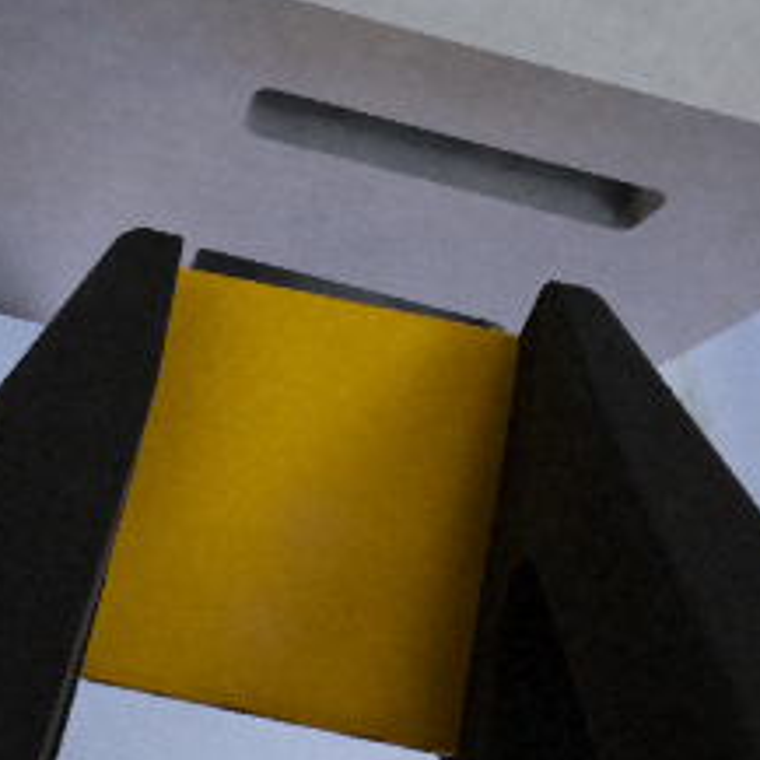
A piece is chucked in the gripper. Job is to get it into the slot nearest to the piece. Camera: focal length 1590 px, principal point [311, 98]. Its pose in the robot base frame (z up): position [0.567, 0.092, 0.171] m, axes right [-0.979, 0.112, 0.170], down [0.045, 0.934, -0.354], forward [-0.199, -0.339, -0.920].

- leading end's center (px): [345, 306]
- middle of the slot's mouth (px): [451, 162]
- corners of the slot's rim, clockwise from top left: [257, 84], [675, 195], [627, 233], [239, 131]
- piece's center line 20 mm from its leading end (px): [276, 663]
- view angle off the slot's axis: 69°
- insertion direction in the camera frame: [0.21, -0.90, 0.38]
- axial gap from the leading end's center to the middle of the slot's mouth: 0.0102 m
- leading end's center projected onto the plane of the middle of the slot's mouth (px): [378, 146]
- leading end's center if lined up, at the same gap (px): [420, 322]
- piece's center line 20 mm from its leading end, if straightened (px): [270, 661]

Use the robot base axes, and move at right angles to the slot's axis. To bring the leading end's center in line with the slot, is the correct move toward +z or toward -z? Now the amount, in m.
+z, 0.0006 m

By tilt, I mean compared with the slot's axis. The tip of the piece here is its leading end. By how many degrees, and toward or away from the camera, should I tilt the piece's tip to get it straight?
4 degrees, away from the camera.

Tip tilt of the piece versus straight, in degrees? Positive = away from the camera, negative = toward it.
-4°

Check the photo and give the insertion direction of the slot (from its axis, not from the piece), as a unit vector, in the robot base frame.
[-0.32, -0.95, 0.00]

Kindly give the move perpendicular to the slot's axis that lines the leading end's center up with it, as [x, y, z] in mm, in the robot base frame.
[-4.2, 1.4, 0.6]

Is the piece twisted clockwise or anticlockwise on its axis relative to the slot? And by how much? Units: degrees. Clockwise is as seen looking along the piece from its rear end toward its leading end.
anticlockwise, 7°

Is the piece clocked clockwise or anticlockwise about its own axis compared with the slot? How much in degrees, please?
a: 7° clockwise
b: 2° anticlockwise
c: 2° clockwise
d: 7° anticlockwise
d

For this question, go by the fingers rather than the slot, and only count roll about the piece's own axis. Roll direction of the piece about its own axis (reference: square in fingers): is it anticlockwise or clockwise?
anticlockwise

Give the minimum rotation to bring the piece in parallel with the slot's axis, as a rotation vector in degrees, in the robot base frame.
[4, -1, -1]
